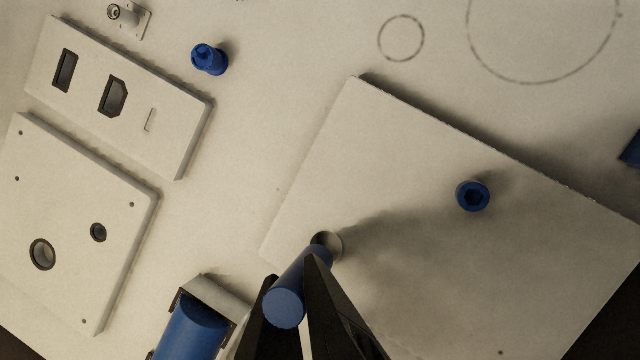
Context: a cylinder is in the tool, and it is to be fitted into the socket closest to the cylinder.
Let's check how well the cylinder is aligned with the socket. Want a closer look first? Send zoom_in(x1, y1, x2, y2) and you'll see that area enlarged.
zoom_in(280, 200, 400, 320)
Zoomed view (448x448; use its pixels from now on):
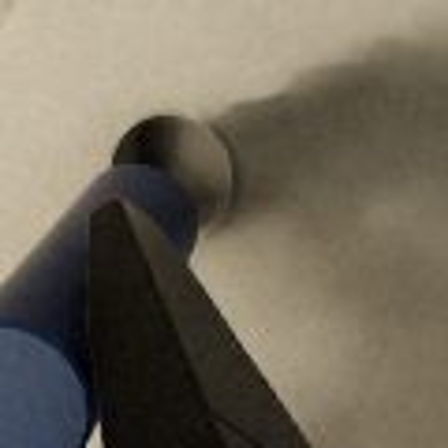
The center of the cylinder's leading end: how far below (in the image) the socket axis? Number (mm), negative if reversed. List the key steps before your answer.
Leading end at (138, 222), socket at (171, 175)
Gap along the axis ≈ 11.8 mm
Pushed straight in, it lands at (158, 193)
Its miss has a component of 19.5 px down in the image
Scale that way ≈ 7.02 px/mm
Offset = 19.5 / 7.02 = 2.8 mm
=> 2.8
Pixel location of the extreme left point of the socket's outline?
(111, 170)
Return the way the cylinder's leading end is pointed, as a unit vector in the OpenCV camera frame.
[0.24, -0.13, 0.96]
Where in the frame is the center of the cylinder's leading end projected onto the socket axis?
(151, 202)
